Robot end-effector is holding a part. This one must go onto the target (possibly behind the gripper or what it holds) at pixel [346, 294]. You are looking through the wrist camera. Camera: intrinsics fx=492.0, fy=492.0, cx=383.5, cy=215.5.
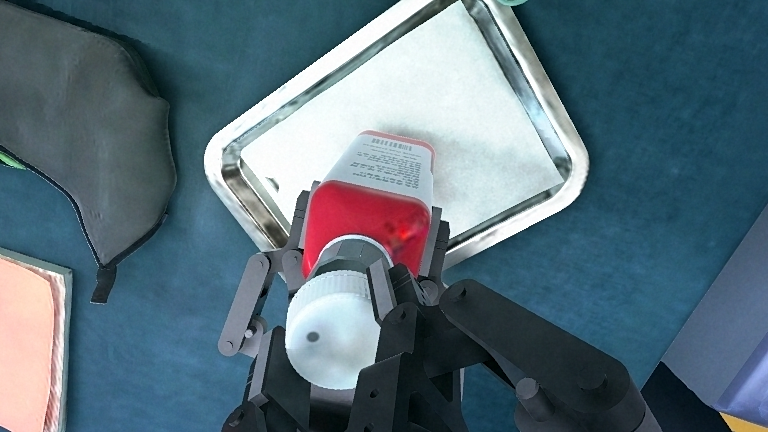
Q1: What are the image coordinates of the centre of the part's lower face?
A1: [341, 316]
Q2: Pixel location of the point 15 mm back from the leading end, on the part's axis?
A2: [343, 340]
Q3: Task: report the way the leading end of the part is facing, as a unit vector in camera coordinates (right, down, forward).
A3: [-0.13, -0.36, 0.92]
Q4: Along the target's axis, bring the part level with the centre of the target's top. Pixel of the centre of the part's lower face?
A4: [347, 298]
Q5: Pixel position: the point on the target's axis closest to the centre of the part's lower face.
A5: [340, 312]
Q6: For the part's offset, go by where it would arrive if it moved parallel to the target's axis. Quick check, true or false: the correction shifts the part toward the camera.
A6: True
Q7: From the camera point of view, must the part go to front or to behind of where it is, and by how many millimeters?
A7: To front, 2 mm
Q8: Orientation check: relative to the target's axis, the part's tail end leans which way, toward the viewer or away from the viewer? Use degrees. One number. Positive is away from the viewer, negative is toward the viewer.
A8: -5
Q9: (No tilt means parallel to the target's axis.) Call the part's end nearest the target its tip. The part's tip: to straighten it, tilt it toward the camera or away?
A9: Toward, by 5°.
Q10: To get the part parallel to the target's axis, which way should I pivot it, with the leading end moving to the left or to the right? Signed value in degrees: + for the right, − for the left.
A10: 13
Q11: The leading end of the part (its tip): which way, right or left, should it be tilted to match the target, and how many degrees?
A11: Right, 13°
